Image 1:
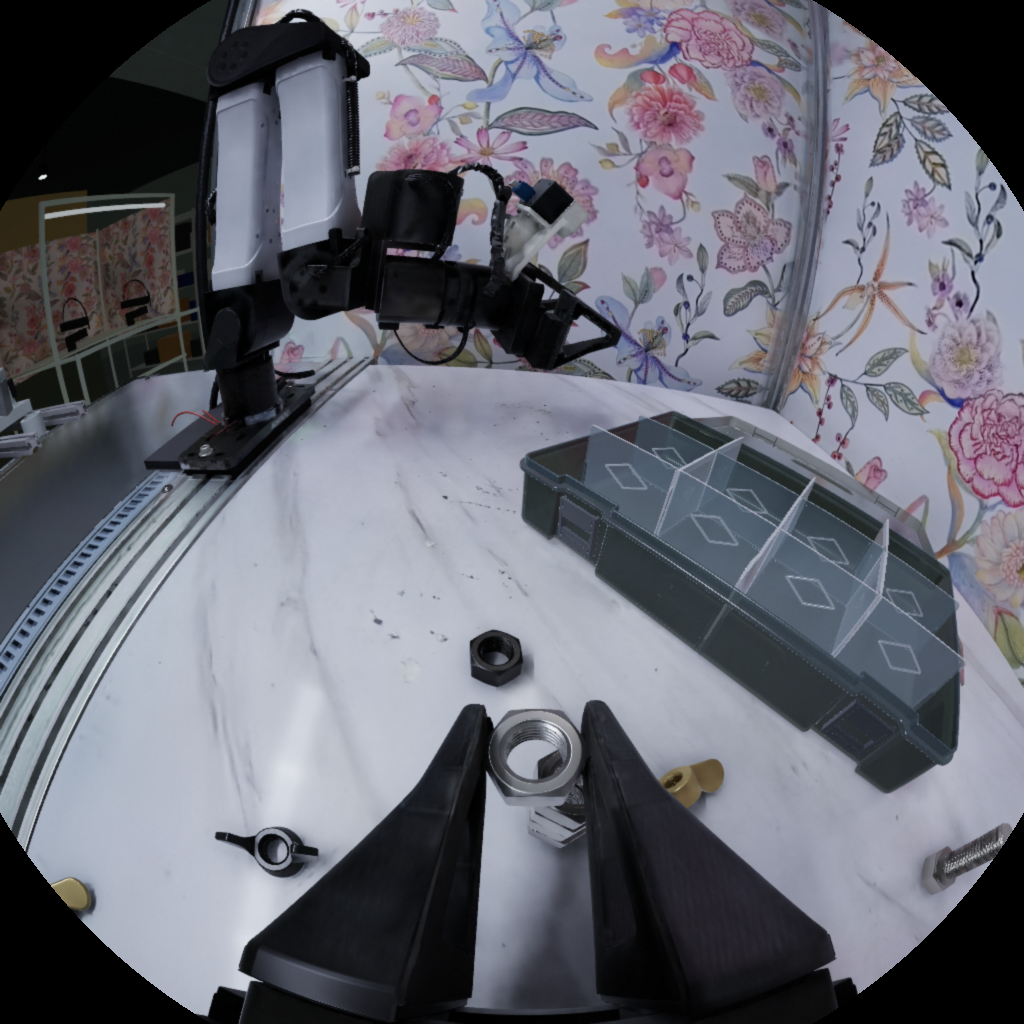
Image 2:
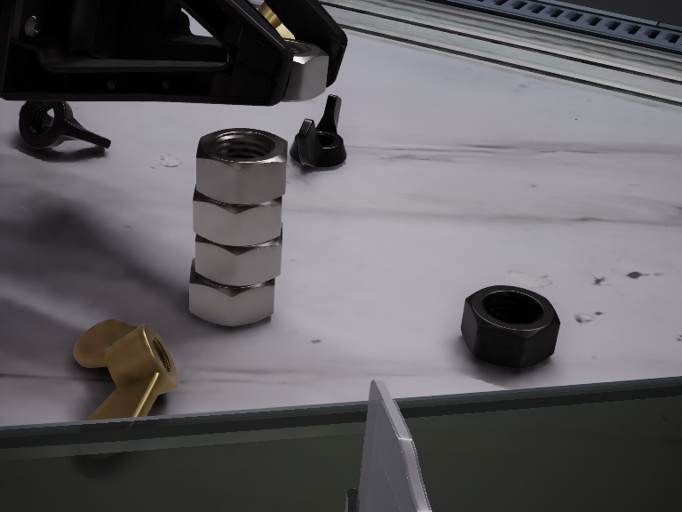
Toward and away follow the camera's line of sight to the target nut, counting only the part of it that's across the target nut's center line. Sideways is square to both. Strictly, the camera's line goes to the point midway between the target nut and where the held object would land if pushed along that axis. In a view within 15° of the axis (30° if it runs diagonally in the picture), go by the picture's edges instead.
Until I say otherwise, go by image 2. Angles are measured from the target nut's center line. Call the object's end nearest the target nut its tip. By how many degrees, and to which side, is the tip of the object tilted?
2.5° to the left
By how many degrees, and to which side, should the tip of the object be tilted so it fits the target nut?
2.5° to the right
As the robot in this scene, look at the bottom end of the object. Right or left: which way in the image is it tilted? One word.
left
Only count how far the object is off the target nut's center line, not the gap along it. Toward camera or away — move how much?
11.6 mm toward the camera.
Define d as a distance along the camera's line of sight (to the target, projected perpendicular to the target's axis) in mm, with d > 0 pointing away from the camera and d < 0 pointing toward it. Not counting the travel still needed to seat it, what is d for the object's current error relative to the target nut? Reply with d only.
11.6
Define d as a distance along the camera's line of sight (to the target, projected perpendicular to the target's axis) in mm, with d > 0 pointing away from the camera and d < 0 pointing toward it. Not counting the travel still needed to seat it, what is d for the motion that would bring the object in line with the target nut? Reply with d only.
-11.6
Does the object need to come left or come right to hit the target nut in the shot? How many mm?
Left, 7.8 mm
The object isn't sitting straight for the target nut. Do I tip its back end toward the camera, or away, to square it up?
Toward
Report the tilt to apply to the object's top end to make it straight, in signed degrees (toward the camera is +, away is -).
+6.1°
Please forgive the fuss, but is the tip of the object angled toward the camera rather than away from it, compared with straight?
Yes
